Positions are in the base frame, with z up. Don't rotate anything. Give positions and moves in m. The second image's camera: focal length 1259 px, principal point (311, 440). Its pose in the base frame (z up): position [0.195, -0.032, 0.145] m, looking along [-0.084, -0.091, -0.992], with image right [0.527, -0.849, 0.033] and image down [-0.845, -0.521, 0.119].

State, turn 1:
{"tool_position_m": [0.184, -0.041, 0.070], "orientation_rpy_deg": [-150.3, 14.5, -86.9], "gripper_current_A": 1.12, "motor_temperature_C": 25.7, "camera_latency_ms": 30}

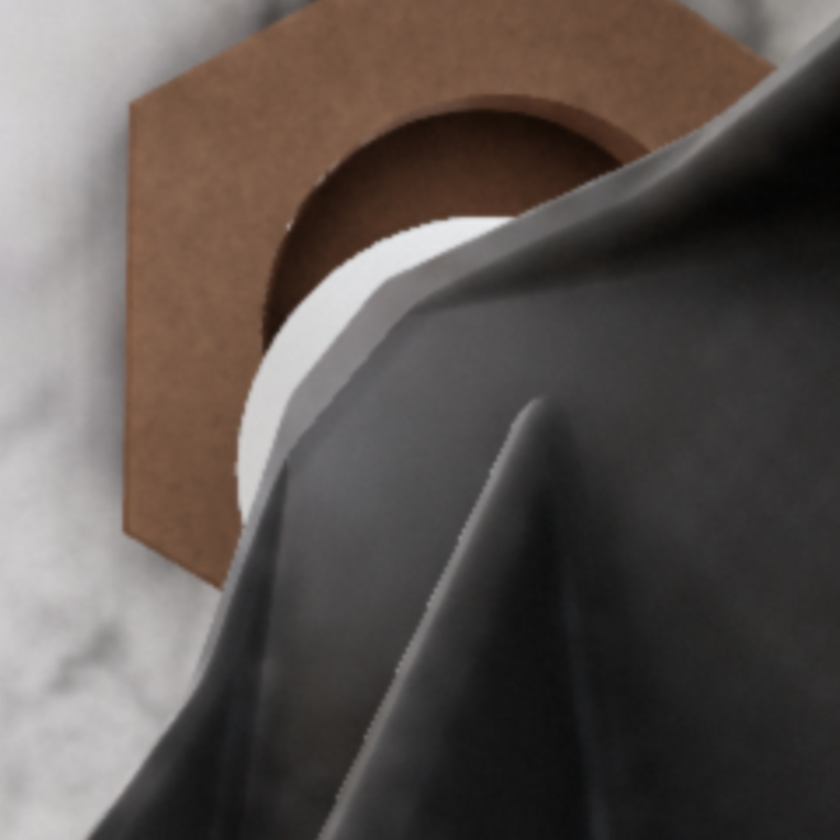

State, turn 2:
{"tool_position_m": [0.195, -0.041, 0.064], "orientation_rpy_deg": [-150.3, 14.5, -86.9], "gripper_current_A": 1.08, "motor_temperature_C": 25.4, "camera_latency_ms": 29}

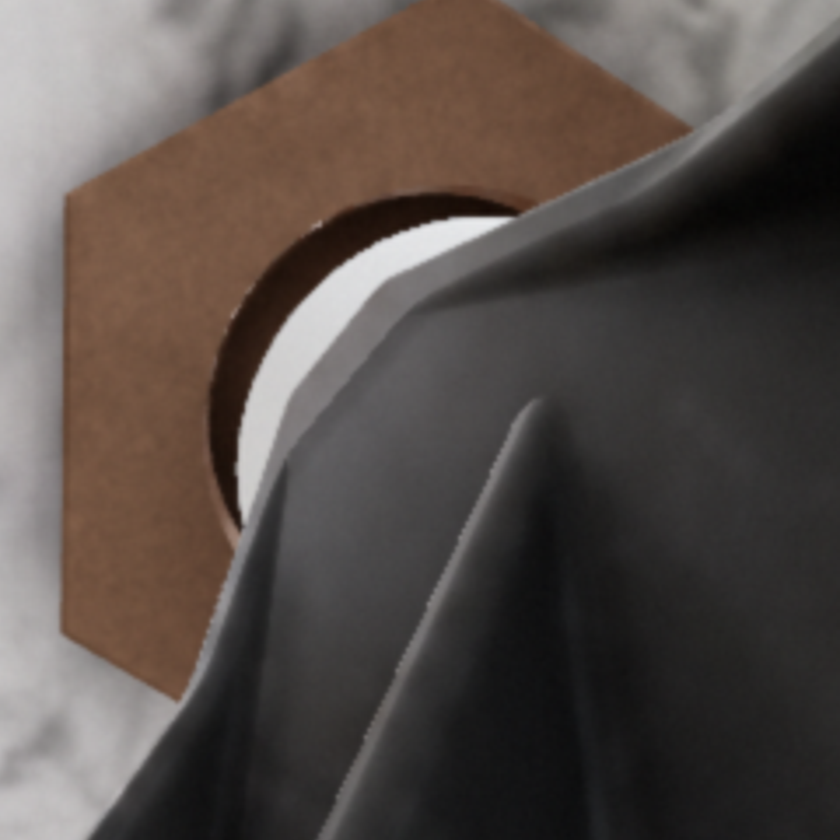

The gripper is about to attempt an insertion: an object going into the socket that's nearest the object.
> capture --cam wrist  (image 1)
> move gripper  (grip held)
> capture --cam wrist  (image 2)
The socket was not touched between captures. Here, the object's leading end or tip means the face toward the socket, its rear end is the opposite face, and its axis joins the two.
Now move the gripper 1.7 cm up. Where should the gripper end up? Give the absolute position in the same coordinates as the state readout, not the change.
[0.195, -0.041, 0.081]
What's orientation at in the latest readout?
[-150.3, 14.5, -86.9]
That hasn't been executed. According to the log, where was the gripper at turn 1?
[0.184, -0.041, 0.070]
